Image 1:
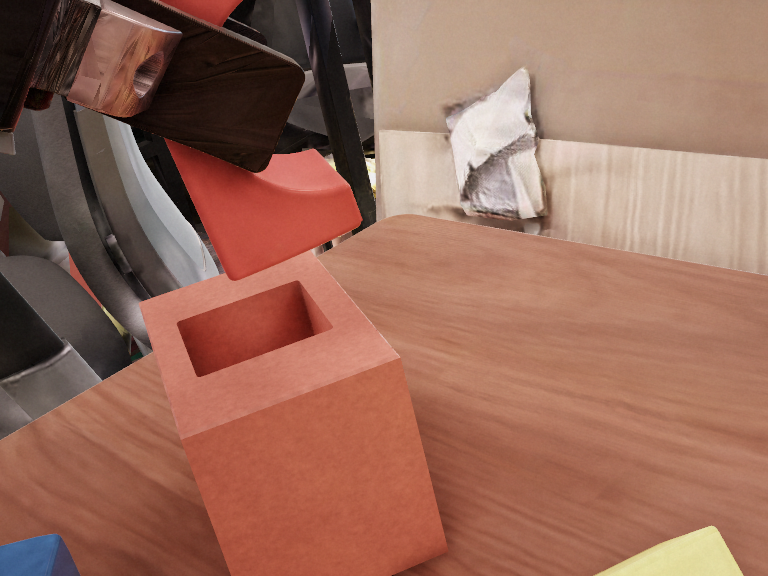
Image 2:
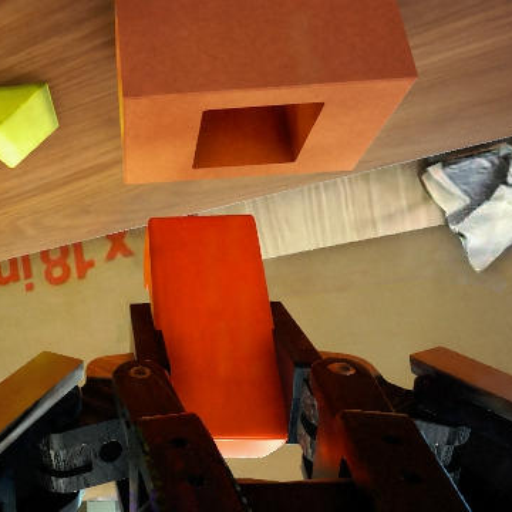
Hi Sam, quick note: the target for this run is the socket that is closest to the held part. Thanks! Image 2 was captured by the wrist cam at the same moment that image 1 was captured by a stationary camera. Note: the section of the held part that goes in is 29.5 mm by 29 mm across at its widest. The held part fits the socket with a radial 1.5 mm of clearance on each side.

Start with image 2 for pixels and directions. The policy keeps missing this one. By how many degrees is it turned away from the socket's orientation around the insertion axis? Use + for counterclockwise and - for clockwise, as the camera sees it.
-2.1°
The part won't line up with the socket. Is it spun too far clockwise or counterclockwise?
It's spun 2.1° too far clockwise.
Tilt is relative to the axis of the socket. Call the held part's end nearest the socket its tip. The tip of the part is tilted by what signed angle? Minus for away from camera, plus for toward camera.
-6.1°
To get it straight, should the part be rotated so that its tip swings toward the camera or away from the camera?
Toward the camera
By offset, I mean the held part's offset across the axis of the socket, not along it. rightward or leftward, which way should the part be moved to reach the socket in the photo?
rightward
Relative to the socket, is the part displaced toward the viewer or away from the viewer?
Away from the viewer
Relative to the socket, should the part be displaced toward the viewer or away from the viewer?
Toward the viewer
